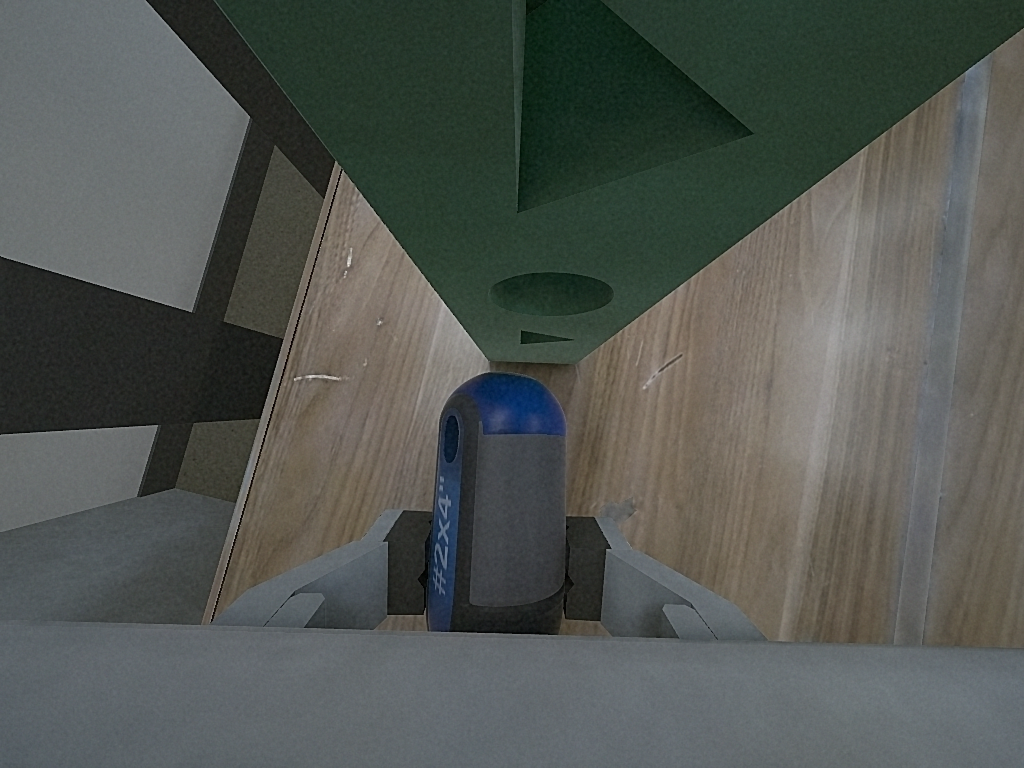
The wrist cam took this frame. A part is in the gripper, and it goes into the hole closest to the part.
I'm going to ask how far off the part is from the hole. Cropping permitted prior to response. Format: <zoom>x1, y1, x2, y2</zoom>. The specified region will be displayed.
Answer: <zoom>230, 80, 790, 640</zoom>
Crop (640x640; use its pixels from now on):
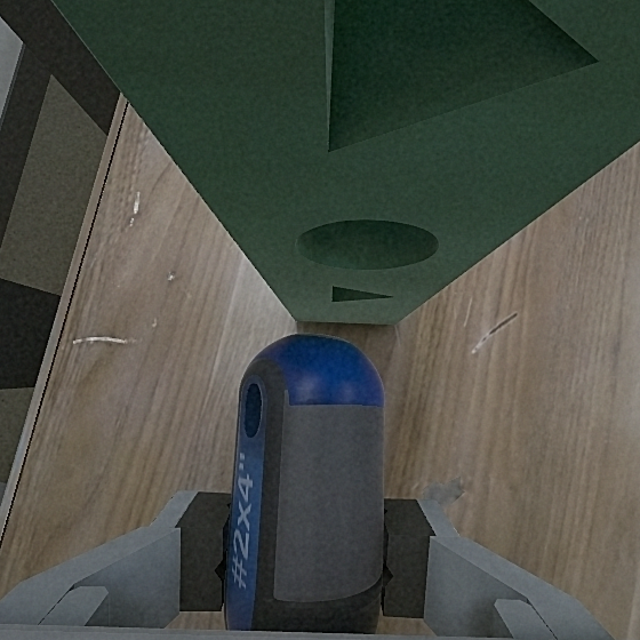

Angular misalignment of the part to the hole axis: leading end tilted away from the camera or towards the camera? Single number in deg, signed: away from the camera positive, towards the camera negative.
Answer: 6.6

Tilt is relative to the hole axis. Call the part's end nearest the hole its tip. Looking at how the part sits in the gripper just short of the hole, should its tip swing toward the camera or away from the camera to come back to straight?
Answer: Its tip should swing 6.6° toward the camera.

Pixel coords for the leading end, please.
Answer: (315, 337)

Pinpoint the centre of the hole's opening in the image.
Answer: (365, 249)

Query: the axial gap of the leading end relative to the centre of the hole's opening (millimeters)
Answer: 22.3 mm

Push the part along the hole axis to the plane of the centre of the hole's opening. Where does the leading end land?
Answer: (319, 247)
